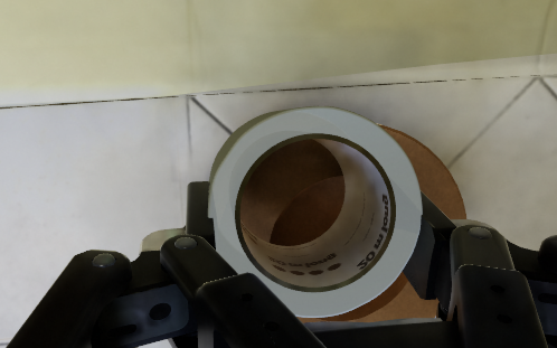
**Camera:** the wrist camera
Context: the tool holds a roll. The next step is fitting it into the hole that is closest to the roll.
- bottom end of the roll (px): [288, 191]
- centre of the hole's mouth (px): [344, 250]
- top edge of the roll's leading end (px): [290, 109]
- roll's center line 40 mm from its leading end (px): [309, 209]
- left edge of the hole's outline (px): [267, 252]
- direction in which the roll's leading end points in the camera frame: [0.00, -0.11, 0.99]
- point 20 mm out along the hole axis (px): [363, 271]
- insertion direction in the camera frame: [-0.08, -0.22, 0.97]
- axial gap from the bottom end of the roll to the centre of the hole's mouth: 5.8 mm
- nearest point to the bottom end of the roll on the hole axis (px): [349, 256]
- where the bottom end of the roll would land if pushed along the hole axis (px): [285, 187]
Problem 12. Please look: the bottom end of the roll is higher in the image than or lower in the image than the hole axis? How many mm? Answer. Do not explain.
higher, 25.0 mm
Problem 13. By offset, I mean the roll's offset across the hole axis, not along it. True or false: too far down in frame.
False
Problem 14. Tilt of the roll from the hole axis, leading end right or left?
right
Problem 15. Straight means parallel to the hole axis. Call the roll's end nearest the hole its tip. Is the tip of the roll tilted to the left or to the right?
The tip is tilted to the right.
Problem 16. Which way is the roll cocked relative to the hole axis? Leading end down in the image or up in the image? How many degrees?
down, 7°
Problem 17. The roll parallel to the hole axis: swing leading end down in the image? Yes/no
no
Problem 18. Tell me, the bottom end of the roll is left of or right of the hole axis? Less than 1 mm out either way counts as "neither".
left
